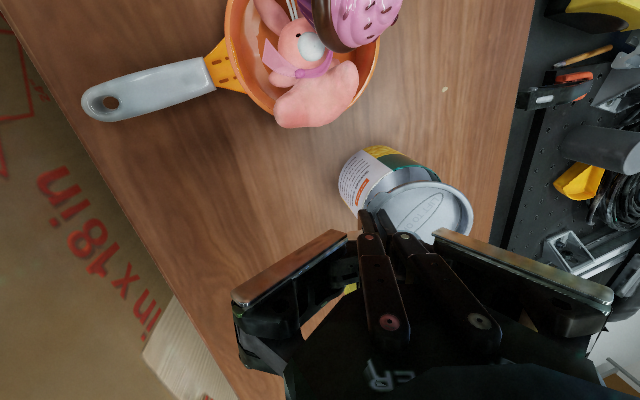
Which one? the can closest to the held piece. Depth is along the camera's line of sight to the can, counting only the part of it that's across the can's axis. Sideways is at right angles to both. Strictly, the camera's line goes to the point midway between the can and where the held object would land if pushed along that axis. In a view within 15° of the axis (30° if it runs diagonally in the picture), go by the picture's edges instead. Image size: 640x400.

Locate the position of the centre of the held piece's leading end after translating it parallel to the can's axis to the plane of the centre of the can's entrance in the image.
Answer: (405,211)
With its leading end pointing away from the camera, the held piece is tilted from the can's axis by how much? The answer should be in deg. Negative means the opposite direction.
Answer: 11
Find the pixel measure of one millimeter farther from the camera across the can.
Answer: 1.1
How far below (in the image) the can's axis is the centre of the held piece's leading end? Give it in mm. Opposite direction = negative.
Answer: 0.8
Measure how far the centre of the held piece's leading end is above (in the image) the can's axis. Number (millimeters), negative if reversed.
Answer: -0.8
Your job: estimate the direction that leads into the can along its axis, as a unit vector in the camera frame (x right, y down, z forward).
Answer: [-0.23, -0.43, 0.87]
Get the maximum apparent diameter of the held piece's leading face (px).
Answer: 94 px
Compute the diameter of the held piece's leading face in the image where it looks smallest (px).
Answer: 72 px
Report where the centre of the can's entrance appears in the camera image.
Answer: (404,208)
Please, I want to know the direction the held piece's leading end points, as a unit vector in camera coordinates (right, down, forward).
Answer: [0.08, -0.50, 0.86]
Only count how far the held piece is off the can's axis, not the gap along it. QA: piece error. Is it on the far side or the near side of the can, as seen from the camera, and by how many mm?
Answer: Far side, 3.2 mm
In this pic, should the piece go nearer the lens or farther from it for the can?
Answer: Nearer
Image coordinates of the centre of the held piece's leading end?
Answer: (415,219)
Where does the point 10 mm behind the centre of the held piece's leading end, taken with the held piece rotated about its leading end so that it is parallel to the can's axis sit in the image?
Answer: (423,227)
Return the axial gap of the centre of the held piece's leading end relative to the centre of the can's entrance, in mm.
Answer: 12.0 mm
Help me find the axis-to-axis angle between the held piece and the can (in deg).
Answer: 18°
